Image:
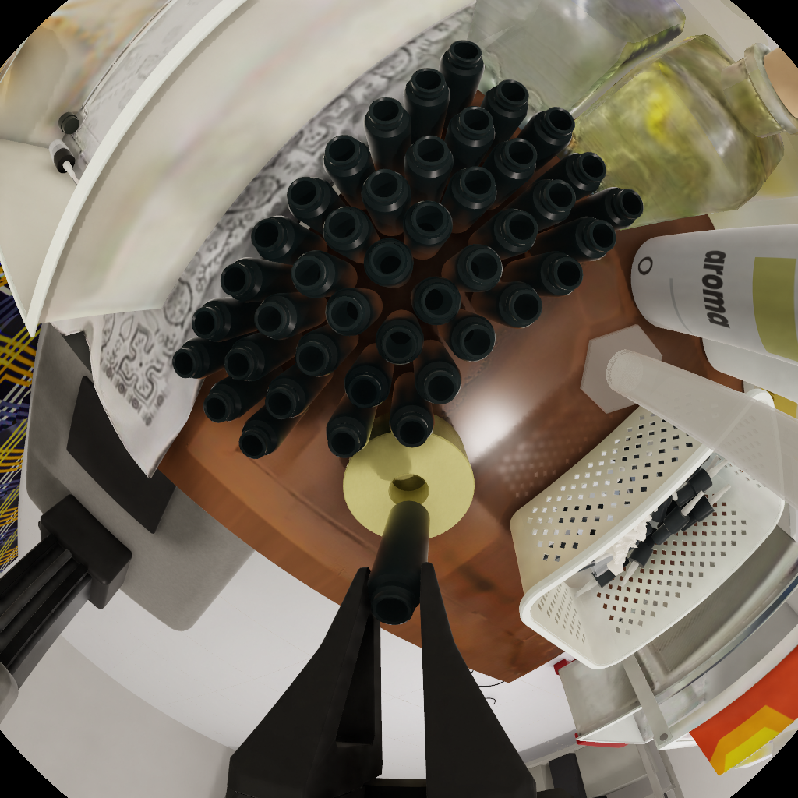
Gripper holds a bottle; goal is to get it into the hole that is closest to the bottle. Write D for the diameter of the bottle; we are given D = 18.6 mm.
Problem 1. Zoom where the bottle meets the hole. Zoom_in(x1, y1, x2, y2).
zoom_in(250, 350, 510, 610)
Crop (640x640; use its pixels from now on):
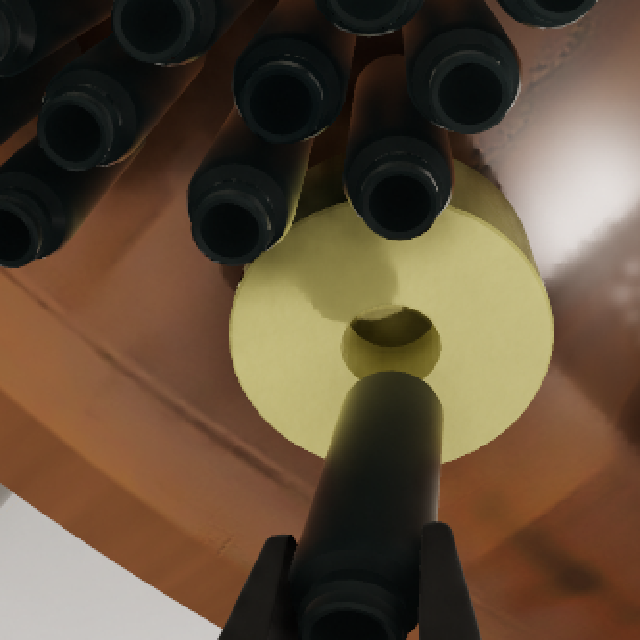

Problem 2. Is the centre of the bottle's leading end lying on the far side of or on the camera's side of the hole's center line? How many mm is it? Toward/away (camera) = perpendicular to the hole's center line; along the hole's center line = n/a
2.0 mm to the camera's side

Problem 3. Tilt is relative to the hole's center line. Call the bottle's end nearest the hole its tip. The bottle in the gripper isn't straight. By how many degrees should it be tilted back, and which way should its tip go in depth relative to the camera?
10°, tip toward the camera

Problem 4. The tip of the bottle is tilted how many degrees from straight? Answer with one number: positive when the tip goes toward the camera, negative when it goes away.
-10°

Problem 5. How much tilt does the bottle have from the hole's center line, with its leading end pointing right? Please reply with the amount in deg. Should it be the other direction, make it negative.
5

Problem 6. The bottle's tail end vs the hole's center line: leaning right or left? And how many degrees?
5° left

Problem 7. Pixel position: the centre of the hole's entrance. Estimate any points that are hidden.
x=391, y=347

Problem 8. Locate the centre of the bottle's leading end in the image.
x=392, y=414

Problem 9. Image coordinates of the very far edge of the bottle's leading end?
x=391, y=458

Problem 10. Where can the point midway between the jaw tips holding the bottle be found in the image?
x=365, y=545

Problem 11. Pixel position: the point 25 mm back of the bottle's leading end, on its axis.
x=379, y=484

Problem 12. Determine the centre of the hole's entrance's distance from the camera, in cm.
18.7 cm

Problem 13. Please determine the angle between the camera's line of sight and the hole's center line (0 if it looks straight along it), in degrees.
32

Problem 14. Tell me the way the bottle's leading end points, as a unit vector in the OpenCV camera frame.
[0.11, -0.13, 0.99]

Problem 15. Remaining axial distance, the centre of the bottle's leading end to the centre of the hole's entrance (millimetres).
26.7 mm

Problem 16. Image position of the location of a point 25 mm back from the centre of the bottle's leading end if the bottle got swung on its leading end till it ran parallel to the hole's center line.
x=392, y=505

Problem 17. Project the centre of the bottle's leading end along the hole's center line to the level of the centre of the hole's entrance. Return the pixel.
x=392, y=340
